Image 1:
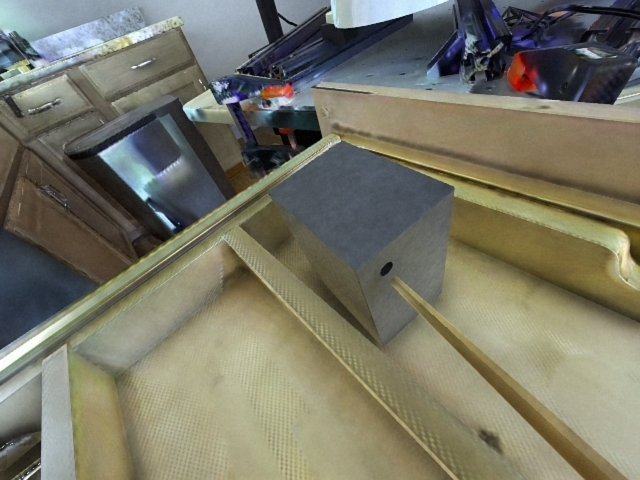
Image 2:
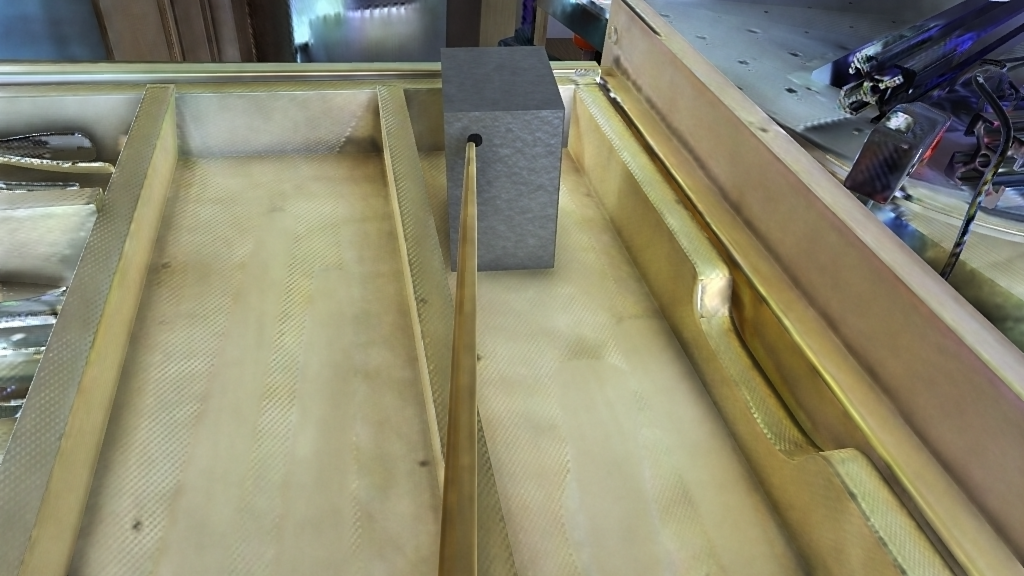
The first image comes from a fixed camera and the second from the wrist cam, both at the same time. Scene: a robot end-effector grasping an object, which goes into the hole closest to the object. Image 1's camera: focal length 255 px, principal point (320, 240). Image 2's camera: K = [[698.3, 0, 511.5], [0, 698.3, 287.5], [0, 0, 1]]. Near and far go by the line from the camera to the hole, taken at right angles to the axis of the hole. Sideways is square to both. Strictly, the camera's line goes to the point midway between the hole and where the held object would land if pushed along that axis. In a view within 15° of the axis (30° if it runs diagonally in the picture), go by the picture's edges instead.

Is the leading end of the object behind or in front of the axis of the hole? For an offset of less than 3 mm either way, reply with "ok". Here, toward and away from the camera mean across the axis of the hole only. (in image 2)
ok
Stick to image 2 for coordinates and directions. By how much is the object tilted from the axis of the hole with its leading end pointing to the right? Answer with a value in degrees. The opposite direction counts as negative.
4
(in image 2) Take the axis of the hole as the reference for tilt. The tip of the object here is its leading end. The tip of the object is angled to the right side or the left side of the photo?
It is angled to the right side.
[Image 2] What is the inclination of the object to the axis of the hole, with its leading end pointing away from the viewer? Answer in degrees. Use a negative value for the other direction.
0
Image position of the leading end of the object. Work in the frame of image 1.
(393, 280)
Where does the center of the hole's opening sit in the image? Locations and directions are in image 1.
(386, 268)
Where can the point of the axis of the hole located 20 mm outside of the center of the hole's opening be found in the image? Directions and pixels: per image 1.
(443, 314)
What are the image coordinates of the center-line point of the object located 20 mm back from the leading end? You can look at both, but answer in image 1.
(450, 333)
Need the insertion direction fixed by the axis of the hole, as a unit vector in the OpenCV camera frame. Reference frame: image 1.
[-0.56, -0.51, 0.65]
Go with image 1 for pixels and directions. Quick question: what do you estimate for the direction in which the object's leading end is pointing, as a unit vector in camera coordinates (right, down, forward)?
[-0.51, -0.56, 0.65]
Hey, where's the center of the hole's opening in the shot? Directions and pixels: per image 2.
(474, 140)
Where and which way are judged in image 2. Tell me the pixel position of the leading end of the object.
(470, 145)
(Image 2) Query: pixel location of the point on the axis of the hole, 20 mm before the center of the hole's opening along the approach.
(478, 170)
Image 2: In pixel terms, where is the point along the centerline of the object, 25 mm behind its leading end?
(469, 186)
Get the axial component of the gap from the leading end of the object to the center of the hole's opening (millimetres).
4.3
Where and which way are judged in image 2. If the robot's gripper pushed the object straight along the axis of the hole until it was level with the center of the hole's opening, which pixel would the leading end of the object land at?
(470, 139)
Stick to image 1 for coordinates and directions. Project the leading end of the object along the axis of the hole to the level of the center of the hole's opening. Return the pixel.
(382, 271)
